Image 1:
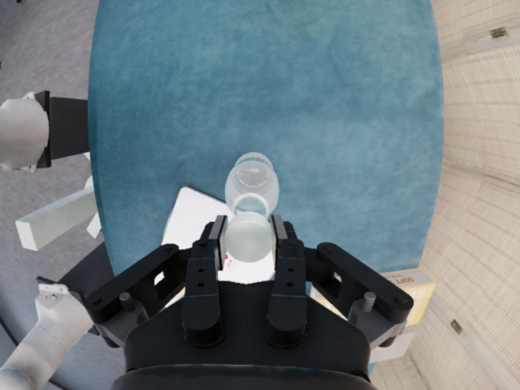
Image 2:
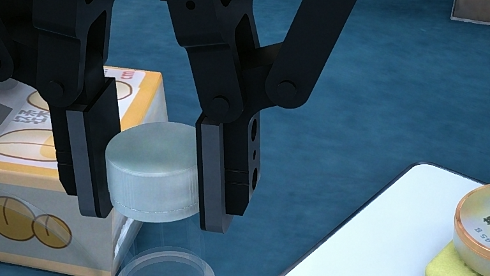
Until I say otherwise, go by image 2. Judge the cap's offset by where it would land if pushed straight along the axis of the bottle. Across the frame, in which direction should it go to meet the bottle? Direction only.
left
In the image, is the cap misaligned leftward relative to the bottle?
No
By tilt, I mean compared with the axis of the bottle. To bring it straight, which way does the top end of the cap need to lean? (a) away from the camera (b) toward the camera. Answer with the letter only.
b
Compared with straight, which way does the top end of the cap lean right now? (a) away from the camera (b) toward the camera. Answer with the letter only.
a
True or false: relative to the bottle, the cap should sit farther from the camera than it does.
False
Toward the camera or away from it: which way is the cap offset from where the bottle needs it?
Away
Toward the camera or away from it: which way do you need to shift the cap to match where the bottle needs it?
Toward
